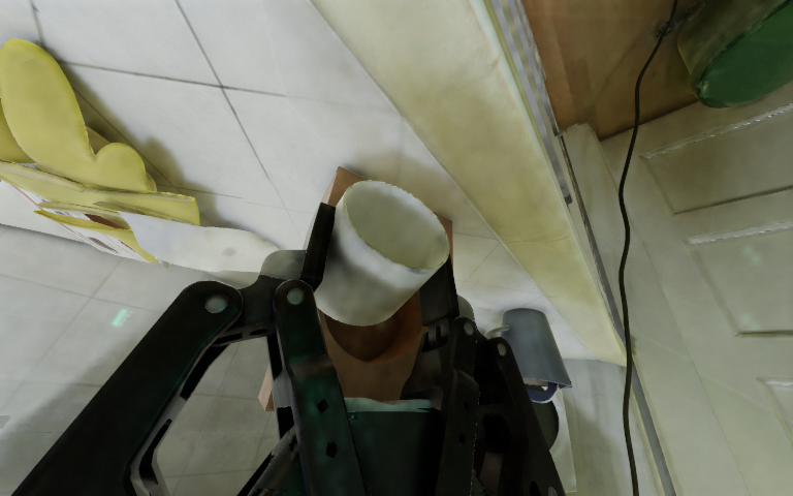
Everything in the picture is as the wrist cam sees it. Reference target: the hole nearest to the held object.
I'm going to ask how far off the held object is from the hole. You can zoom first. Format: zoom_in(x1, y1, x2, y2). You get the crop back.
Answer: zoom_in(160, 170, 440, 450)
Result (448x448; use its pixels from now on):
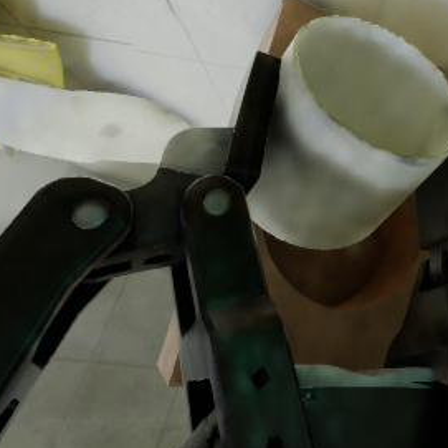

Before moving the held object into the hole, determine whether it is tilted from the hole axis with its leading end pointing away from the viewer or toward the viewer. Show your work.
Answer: Leading end at (312, 173)
50 mm back along its center line: (382, 90)
If it were straight, that would be at (383, 123)
The difference has a component of 16.6 px away from the viewer
At about 2.84 px/mm, that's 16.6 / 2.84 = 5.8 mm
Its tail end leans asin(5.8 / 50) = 7° that way, so its leading end points toward the viewer
Answer: toward

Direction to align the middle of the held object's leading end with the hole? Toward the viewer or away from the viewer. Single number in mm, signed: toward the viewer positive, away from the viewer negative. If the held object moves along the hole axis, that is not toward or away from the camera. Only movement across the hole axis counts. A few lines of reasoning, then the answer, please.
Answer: Leading end at (312, 173), hole at (349, 220)
Gap along the axis ≈ 6.9 mm
Pushed straight in, it lands at (305, 178)
Its miss has a component of 21.4 px toward the viewer
Scale that way ≈ 2.38 px/mm
Offset = 21.4 / 2.38 = 9.0 mm
Answer: -9.0

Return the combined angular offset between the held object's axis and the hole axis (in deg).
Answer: 12
